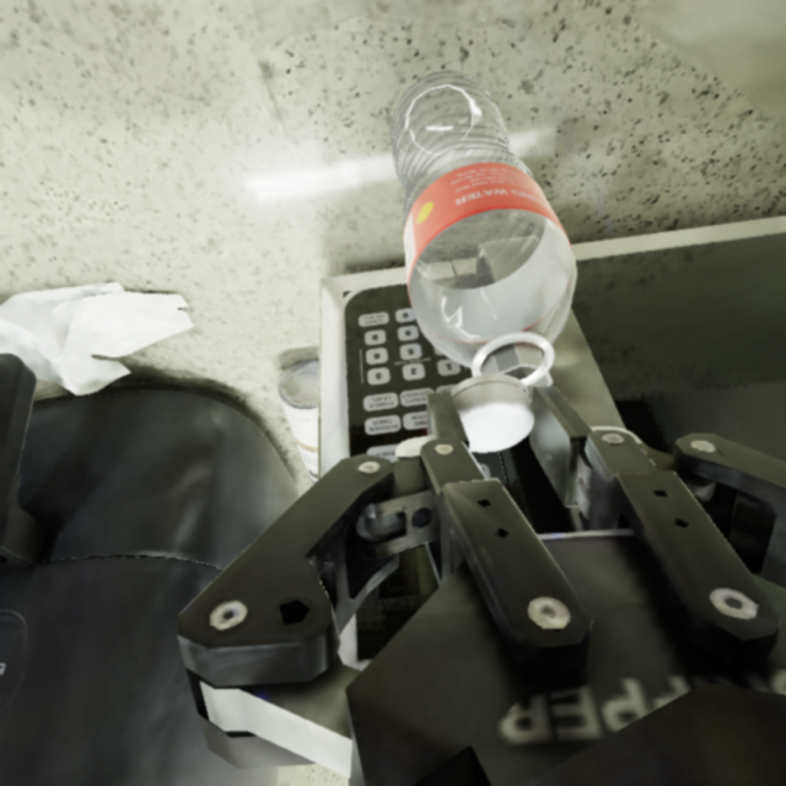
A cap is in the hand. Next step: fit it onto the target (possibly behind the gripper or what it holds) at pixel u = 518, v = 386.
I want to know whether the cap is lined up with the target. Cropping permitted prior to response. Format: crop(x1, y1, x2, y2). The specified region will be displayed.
crop(310, 280, 580, 550)
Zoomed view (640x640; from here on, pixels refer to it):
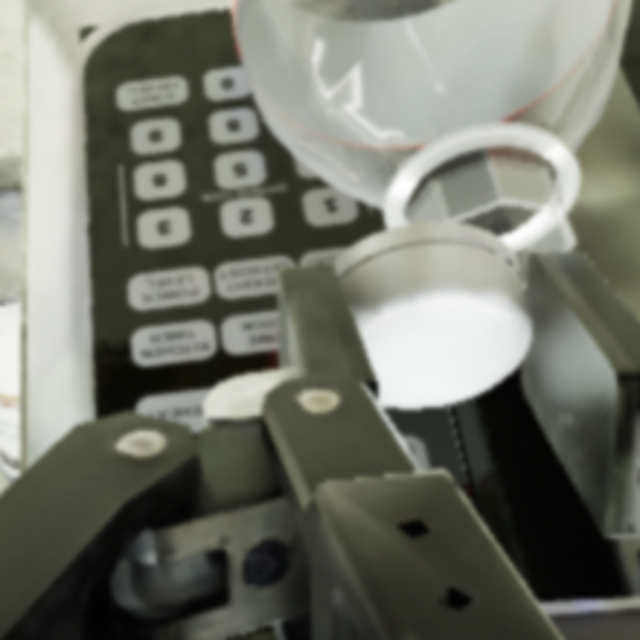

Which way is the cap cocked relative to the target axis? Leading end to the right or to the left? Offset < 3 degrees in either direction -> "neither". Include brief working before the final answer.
Leading end at (417, 286)
10 mm back along its center line: (430, 344)
If it were straight, that would be at (432, 345)
The difference has a component of 1.2 px to the left
At about 7.58 px/mm, that's 1.2 / 7.58 = 0.2 mm
Its back end leans asin(0.2 / 10) = 1° that way, so its leading end points to the right
Final answer: neither
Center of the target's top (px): (495, 253)
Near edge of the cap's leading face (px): (397, 223)
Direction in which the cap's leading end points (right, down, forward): [-0.06, -0.77, 0.64]
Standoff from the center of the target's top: 4.7 mm
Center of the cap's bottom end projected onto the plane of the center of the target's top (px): (410, 260)
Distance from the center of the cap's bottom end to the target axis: 12.1 mm
